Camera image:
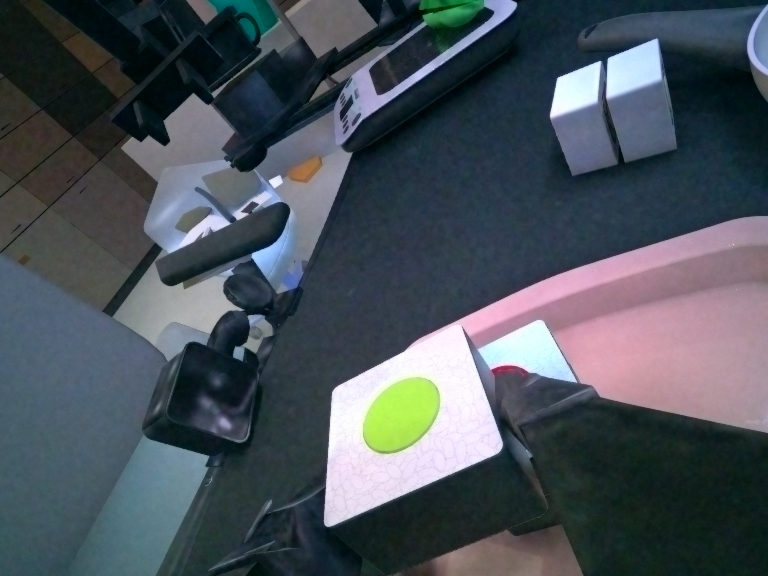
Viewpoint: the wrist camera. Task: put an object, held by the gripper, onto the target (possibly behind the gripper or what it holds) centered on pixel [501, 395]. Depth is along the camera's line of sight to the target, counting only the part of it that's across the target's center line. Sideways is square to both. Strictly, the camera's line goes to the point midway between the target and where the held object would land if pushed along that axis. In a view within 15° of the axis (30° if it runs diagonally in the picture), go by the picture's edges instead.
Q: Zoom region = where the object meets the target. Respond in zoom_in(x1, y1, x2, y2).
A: zoom_in(220, 136, 660, 576)
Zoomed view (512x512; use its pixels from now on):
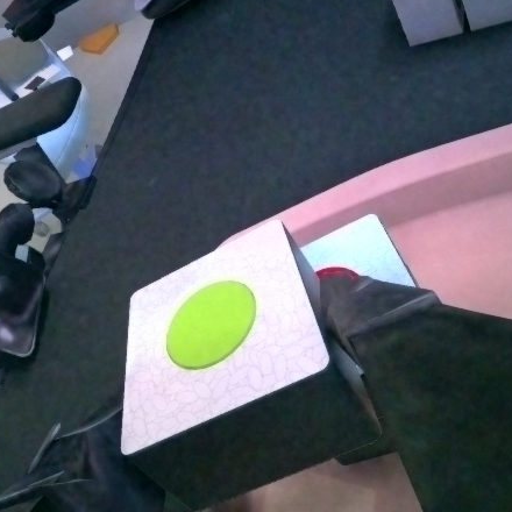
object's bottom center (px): (264, 386)
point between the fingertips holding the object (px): (234, 344)
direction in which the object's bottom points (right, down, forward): [0.53, 0.72, 0.45]
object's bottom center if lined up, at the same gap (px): (311, 280)
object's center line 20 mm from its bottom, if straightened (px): (211, 340)
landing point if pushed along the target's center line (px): (285, 404)
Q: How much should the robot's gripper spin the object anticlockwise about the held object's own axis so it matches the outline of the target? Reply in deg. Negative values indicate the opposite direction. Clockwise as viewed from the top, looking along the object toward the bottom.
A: -2
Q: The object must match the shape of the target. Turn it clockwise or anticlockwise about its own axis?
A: clockwise
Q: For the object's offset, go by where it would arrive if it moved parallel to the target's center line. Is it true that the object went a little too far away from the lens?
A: No
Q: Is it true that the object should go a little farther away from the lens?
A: Yes
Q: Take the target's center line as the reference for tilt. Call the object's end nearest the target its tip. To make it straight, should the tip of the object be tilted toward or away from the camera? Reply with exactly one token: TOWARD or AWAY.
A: AWAY
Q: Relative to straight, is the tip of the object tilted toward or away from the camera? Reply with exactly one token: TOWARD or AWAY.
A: TOWARD
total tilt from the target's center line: 8°
